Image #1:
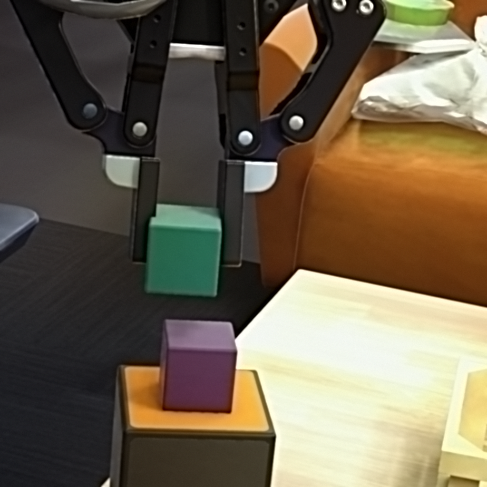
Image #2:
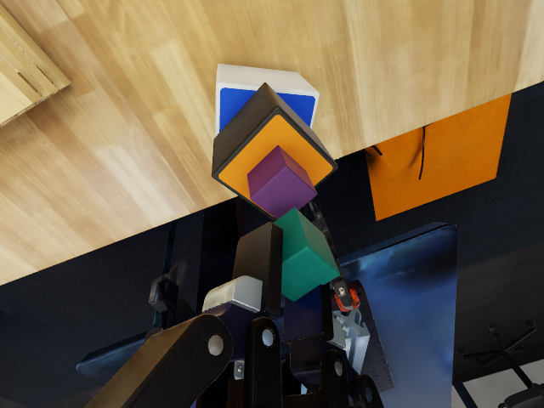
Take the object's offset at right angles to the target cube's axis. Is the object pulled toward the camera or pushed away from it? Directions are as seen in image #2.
pushed

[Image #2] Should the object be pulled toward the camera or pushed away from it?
pulled

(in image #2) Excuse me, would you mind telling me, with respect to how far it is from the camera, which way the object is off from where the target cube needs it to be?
Too far from the camera

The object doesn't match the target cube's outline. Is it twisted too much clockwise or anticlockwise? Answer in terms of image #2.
clockwise

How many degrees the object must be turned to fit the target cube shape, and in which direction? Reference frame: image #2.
4° counterclockwise

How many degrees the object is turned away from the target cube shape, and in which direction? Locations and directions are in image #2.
4° clockwise

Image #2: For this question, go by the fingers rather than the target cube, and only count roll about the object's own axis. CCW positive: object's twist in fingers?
-5°

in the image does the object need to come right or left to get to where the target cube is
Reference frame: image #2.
right

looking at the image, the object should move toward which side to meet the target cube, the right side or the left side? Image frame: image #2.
the right side
